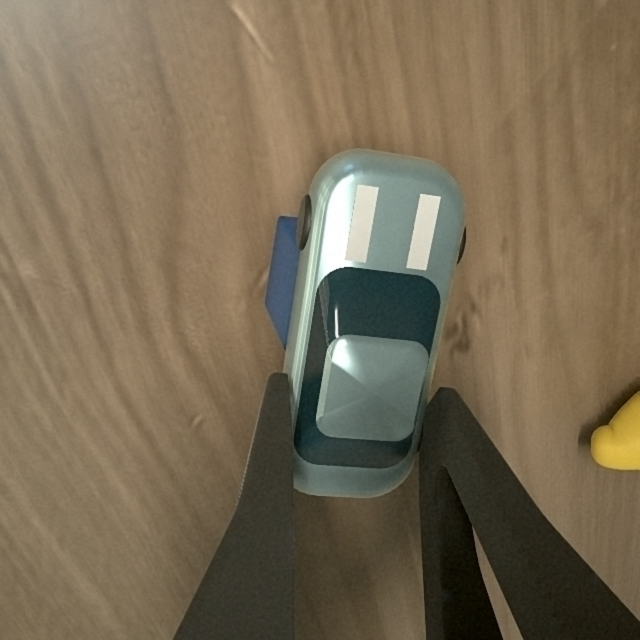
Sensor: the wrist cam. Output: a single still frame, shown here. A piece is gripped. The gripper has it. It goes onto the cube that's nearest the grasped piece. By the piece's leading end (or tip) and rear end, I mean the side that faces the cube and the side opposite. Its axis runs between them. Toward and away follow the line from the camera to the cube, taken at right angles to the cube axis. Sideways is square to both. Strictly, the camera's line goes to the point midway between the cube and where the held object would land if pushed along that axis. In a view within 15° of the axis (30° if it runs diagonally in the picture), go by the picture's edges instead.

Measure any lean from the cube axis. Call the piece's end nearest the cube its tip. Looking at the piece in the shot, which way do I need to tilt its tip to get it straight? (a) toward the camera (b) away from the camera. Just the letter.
a
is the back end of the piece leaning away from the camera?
no
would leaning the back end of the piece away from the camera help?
yes
